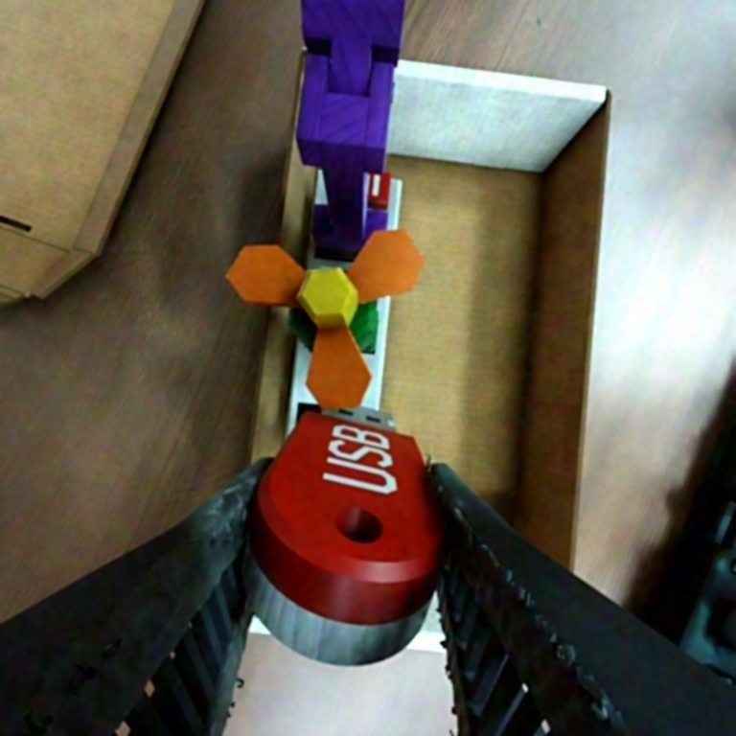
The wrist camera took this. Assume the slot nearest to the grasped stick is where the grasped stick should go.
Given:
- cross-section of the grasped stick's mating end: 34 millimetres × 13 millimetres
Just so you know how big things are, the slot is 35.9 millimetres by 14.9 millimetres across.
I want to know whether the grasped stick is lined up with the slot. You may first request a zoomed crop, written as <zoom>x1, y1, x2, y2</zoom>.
<zoom>190, 270, 520, 600</zoom>
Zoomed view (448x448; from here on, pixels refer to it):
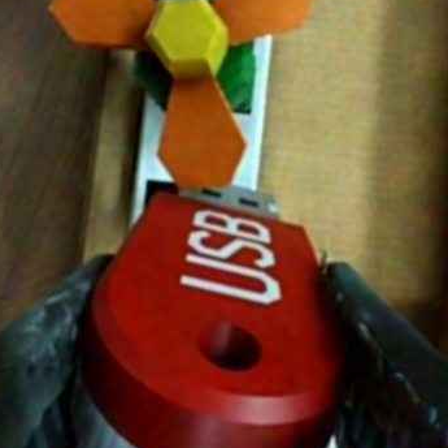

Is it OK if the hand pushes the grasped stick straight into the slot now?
Not yet. Tilt the grasped stick's tail end 13 degrees toward the top of the picture, pivoting on its leading end. Twist it 9 degrees counterclockwise, as seen from its tail end. Move the grasped stick 15.5 mm left and 7.3 mm toward the bottom of the picture. Then guide it straight in.

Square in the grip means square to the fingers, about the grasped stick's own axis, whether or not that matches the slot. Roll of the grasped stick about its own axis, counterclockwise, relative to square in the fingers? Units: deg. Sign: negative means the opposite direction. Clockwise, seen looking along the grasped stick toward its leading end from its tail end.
-12

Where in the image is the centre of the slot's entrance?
[192, 209]

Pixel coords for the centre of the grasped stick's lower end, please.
[226, 198]

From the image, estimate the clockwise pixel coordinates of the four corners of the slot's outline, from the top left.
[150, 183], [238, 193], [234, 234], [145, 225]

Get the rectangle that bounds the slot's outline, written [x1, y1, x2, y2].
[145, 183, 238, 234]

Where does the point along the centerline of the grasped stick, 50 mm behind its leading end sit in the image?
[221, 260]

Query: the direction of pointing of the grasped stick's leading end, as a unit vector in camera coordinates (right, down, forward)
[-0.01, -0.17, 0.98]

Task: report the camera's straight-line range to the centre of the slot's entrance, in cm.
18.6 cm

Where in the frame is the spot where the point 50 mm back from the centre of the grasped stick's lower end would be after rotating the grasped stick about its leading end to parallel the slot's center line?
[223, 219]

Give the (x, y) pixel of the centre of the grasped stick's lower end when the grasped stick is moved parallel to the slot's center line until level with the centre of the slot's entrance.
[227, 192]
